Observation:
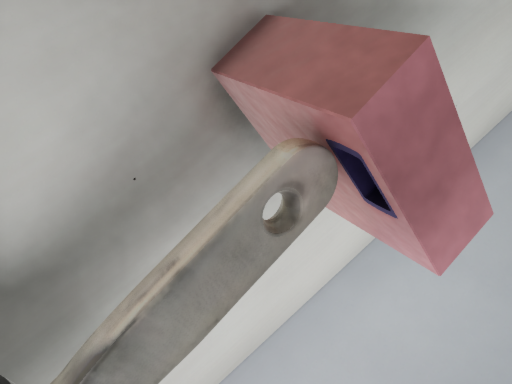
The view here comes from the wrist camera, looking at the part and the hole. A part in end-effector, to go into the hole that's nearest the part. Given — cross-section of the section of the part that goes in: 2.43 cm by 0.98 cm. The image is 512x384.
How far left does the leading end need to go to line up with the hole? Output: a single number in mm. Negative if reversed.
-13.9

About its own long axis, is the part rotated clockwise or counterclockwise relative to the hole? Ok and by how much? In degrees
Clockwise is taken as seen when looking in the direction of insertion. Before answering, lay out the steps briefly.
Across its leading end, its midline runs from (317, 137) to (333, 164)
Matched to the hole, that would run from (317, 137) to (332, 164)
So it's rolled about 1° counterclockwise
Answer: 1° counterclockwise

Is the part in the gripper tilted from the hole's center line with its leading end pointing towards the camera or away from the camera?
Away

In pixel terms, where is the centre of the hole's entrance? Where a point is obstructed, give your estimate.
(362, 180)

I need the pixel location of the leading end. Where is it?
(325, 151)

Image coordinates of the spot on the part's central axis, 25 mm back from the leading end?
(269, 210)

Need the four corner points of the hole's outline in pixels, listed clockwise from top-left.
(331, 145), (359, 157), (392, 213), (365, 198)

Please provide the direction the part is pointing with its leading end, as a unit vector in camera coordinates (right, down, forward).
[0.68, -0.70, 0.19]

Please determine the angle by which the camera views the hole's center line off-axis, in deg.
73

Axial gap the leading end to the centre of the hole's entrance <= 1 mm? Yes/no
Yes

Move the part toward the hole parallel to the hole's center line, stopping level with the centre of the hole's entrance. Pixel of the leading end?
(327, 149)

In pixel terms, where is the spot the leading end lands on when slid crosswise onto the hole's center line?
(360, 181)
